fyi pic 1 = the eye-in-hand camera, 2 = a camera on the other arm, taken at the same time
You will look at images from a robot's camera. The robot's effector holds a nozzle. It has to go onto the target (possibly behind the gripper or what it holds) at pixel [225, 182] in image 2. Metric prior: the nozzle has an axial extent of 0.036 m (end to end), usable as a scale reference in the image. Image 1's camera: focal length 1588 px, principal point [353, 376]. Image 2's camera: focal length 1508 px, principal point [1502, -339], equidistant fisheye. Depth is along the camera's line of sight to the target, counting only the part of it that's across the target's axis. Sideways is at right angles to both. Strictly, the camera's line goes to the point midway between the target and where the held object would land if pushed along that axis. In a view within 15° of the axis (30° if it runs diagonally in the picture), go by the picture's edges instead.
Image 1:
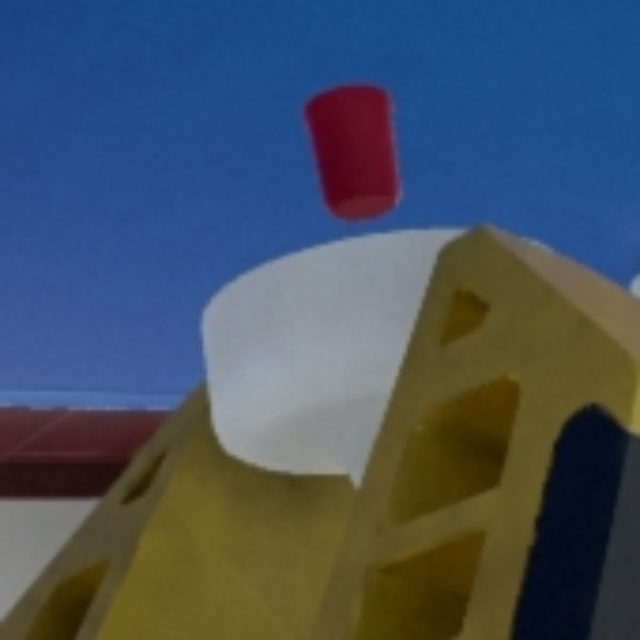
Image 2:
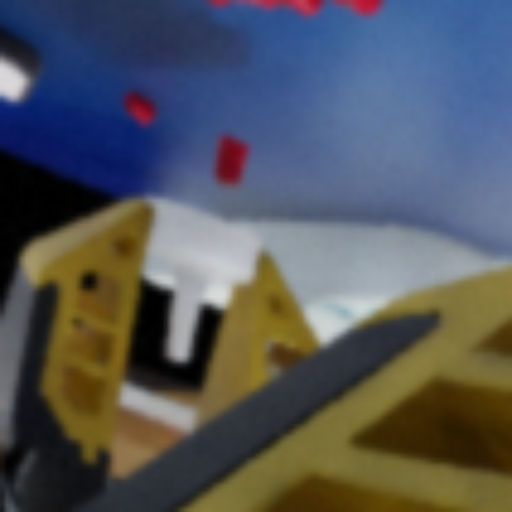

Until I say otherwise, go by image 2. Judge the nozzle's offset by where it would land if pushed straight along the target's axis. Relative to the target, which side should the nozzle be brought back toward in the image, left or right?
Right

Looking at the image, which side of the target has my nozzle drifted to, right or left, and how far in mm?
Left, 4 mm

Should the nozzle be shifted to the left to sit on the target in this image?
No
